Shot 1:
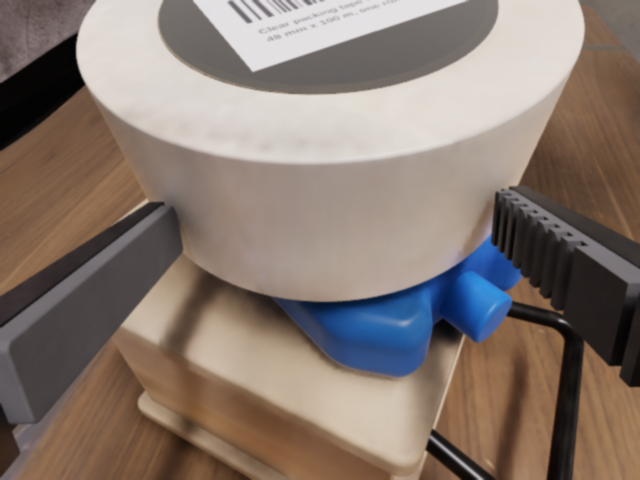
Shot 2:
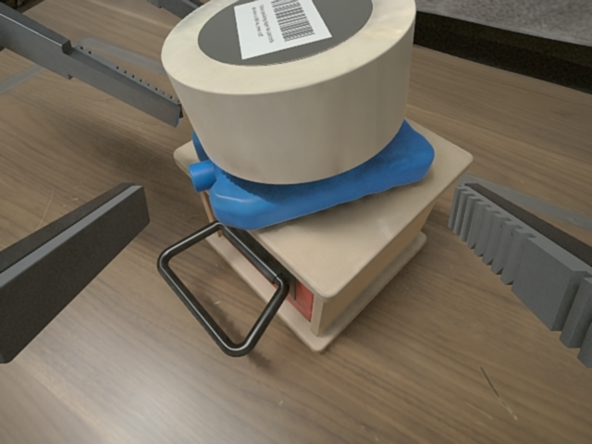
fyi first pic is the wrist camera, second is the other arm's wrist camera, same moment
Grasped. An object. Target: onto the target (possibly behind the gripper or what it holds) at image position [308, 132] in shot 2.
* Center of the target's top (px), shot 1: (331, 174)
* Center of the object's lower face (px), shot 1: (330, 147)
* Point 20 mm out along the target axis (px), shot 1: (329, 125)
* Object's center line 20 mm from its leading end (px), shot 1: (328, 96)
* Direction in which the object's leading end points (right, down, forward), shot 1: [0.04, 0.60, 0.80]
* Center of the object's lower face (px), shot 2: (299, 109)
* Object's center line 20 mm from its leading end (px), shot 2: (293, 76)
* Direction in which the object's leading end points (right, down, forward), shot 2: [0.16, 0.60, 0.78]
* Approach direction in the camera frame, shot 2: [0.00, 0.57, 0.82]
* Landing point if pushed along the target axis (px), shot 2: (298, 129)
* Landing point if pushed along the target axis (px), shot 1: (331, 184)
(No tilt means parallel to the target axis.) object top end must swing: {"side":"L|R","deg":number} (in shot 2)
{"side":"R","deg":10}
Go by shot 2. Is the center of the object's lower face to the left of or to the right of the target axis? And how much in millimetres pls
6 mm left
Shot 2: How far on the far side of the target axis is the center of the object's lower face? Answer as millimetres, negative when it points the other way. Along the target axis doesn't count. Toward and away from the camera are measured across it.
2
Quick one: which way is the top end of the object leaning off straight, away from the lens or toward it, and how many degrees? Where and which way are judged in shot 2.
Away from the lens, 3°
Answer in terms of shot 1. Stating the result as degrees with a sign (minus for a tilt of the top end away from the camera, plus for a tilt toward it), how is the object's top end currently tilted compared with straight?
+10°
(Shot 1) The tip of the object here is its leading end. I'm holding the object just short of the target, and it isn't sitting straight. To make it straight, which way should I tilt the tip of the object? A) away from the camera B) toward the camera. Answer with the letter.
B
